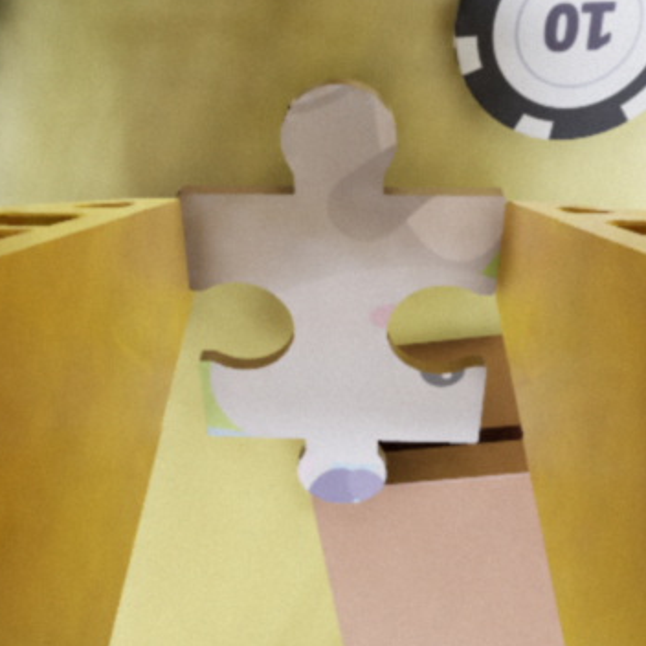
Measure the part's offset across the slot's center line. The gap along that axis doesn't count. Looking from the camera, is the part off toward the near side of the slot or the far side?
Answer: Near side
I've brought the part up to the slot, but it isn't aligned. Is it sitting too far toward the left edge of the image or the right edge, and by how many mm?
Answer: The left edge, 23.9 mm
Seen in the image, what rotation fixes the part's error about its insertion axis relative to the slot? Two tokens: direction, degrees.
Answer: anticlockwise 2
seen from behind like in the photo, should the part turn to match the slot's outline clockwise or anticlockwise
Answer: anticlockwise
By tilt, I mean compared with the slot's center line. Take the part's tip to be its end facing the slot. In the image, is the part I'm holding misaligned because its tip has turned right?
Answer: No
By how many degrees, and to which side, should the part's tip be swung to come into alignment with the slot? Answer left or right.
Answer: 7 degrees, right
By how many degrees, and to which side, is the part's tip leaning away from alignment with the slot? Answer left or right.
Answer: 7 degrees, left
